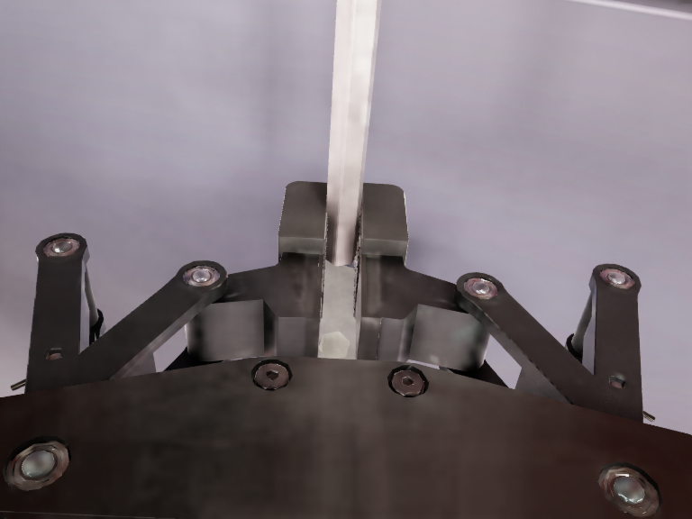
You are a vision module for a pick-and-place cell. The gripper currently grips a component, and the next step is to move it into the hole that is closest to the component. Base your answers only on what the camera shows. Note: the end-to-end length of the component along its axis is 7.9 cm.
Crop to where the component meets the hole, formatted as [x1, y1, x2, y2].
[190, 100, 480, 390]
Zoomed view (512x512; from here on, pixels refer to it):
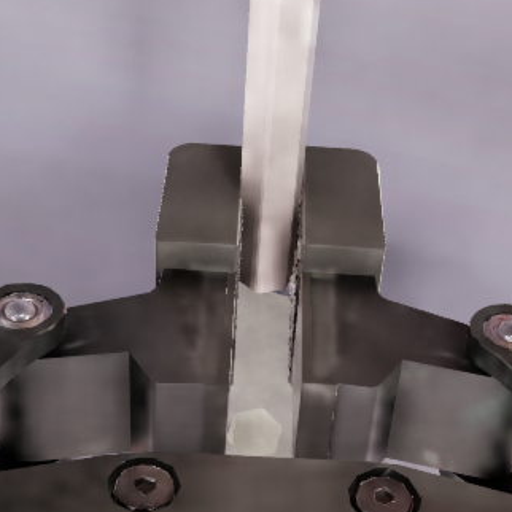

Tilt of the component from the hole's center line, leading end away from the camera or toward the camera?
Toward

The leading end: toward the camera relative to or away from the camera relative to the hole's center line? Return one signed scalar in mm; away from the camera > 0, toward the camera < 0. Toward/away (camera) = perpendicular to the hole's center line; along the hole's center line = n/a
3.9

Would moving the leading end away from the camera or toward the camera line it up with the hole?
Toward

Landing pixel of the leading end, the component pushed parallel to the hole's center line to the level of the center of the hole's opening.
(254, 404)

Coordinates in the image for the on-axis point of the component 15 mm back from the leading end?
(272, 163)

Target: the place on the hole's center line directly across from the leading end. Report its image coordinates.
(264, 309)

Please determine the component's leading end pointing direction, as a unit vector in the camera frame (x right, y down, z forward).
[-0.06, 0.71, 0.70]

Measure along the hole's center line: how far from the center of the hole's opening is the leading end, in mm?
34.1 mm

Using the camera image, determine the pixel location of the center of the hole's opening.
(254, 433)

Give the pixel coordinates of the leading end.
(264, 275)

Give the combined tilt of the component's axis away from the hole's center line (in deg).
16
